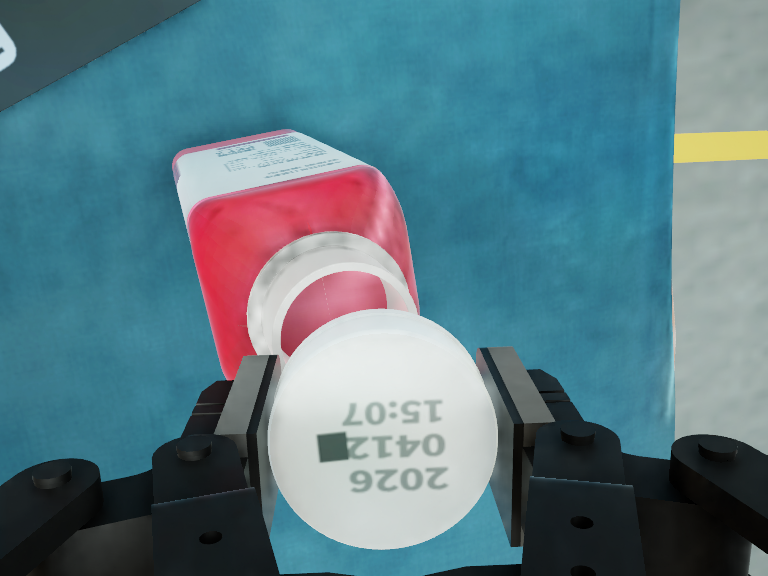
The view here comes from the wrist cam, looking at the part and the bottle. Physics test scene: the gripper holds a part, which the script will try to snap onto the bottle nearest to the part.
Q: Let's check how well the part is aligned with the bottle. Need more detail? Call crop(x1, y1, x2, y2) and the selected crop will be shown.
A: crop(190, 126, 640, 576)
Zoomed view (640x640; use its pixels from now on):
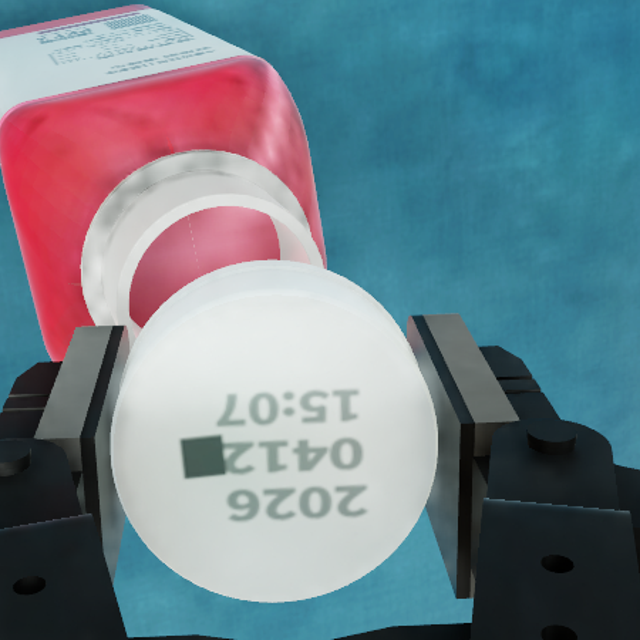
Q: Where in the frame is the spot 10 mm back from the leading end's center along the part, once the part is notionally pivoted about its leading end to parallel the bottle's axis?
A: (292, 439)
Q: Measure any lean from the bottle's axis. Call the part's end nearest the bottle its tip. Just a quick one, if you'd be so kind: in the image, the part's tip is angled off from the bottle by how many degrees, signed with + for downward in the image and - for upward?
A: +6°
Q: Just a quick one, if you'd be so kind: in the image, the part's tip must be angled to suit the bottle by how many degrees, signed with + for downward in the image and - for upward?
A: -6°
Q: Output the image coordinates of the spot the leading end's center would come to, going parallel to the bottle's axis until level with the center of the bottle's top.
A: (219, 330)
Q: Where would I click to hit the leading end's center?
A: (271, 407)
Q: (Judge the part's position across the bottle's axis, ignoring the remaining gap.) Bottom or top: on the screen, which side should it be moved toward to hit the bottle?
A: top
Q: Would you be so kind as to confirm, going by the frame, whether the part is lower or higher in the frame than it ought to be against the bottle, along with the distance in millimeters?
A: Lower, 5 mm
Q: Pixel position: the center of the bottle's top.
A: (223, 298)
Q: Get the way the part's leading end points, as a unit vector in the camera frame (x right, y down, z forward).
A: [-0.03, -0.17, 0.98]
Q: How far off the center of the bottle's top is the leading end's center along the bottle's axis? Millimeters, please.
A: 30 mm
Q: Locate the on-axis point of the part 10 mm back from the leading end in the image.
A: (273, 433)
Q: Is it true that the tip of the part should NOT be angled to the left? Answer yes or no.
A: no
